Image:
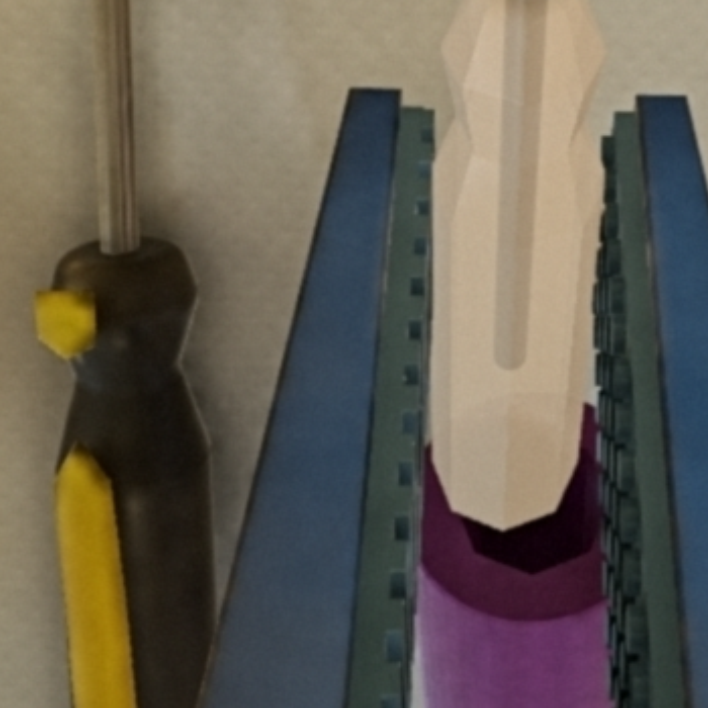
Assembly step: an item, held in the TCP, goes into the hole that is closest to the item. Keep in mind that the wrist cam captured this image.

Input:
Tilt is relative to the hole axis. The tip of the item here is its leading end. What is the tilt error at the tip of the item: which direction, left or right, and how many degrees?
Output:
Left, 2°

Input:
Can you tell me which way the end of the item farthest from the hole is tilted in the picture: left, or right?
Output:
Right
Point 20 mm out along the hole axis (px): (534, 404)
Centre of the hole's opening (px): (533, 499)
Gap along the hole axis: 7 mm
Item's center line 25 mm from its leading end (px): (510, 341)
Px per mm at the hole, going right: 8.7
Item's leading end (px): (504, 470)

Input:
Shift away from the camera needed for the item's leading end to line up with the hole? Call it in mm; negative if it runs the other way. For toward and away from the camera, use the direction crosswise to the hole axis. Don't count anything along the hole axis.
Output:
0
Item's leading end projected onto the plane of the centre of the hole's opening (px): (504, 503)

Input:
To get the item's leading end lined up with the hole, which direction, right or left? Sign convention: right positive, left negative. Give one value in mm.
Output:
3
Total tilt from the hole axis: 2°
